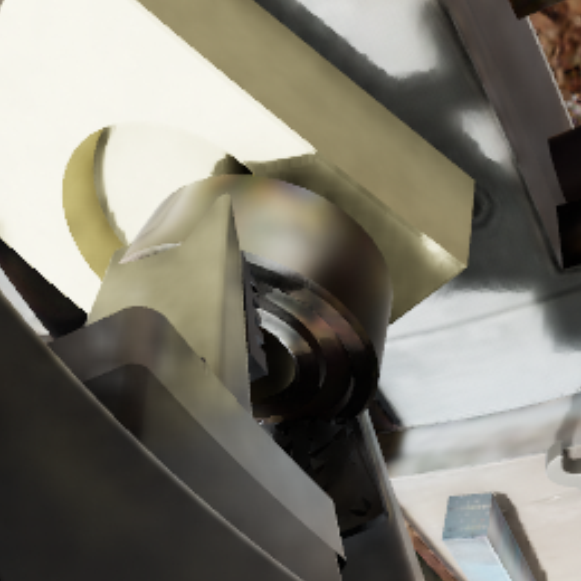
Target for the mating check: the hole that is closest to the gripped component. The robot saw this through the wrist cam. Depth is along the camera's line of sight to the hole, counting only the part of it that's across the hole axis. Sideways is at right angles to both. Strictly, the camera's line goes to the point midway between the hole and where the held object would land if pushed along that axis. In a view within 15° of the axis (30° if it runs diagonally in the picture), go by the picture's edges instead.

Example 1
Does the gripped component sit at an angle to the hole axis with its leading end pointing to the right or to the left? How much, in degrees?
3 deg left
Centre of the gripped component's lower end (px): [263, 280]
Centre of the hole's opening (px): [171, 239]
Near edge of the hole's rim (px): [222, 148]
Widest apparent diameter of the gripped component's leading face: 256 px
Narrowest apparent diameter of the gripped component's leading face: 183 px
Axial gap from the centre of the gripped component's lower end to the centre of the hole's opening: 0.31 cm
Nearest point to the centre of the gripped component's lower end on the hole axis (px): [164, 247]
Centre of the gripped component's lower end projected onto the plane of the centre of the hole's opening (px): [268, 270]
